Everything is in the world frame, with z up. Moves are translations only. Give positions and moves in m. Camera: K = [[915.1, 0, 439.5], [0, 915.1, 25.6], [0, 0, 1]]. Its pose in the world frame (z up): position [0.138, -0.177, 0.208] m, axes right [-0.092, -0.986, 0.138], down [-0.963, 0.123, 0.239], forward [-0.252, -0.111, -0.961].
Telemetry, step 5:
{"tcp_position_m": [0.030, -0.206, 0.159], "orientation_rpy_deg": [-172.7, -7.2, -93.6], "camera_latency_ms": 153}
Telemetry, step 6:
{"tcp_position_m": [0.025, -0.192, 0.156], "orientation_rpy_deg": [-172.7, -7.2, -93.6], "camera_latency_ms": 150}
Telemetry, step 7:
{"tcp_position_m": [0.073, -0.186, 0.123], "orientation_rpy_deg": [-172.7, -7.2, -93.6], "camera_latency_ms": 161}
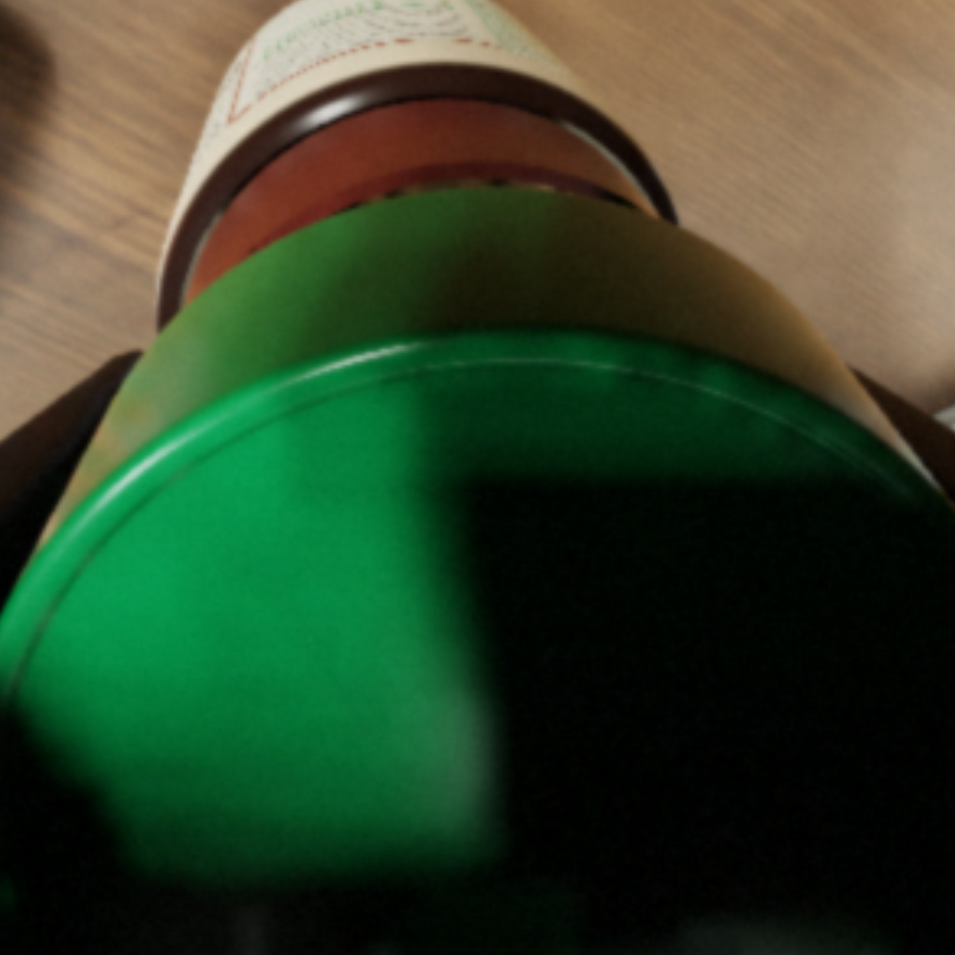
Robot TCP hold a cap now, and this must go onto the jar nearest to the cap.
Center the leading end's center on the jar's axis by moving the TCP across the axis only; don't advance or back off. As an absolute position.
[0.073, -0.187, 0.123]

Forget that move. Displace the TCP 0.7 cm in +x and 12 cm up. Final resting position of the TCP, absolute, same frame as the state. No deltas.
[0.080, -0.186, 0.243]

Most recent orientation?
[-172.7, -7.2, -93.6]
